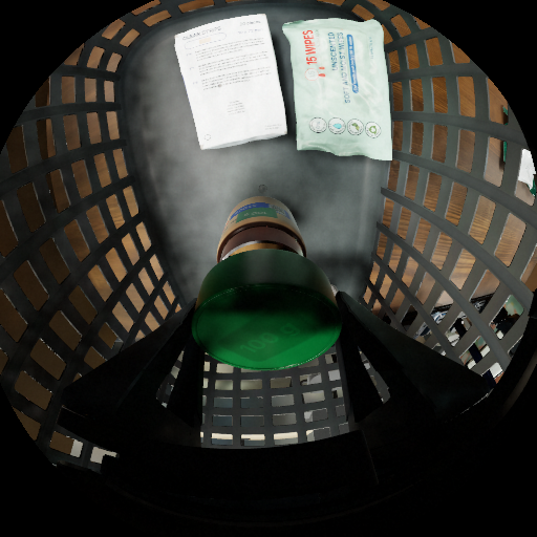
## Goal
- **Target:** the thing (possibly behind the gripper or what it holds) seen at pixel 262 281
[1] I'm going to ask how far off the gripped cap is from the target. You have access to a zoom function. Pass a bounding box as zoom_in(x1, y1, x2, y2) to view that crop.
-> zoom_in(180, 200, 380, 400)
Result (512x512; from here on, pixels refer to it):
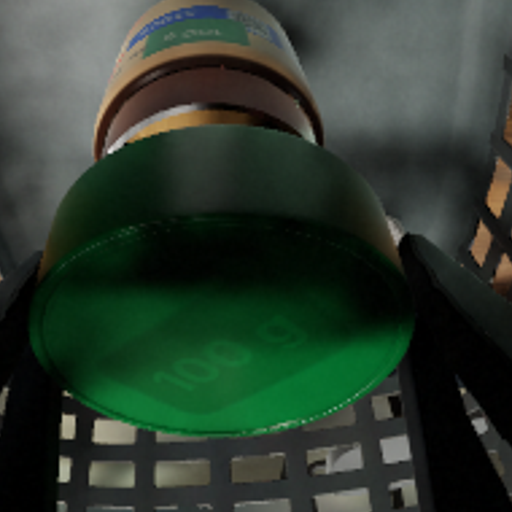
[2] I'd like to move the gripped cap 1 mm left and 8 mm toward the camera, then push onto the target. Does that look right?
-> Not yet. That move goes the wrong way. Move the gripped cap 1 mm left and 8 mm away from the camera. Then push it straight on.
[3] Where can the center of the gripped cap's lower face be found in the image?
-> [220, 271]
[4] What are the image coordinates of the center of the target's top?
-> [211, 207]
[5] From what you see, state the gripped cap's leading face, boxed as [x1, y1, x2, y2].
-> [50, 123, 389, 363]
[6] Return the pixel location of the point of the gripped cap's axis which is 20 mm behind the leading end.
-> [222, 357]
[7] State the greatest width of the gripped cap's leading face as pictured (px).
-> 339 px
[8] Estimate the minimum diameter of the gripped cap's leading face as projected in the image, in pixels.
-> 238 px
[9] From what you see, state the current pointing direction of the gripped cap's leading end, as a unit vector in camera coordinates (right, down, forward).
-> [-0.03, -0.60, 0.80]
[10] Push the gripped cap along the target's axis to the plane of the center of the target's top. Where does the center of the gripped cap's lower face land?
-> [215, 180]
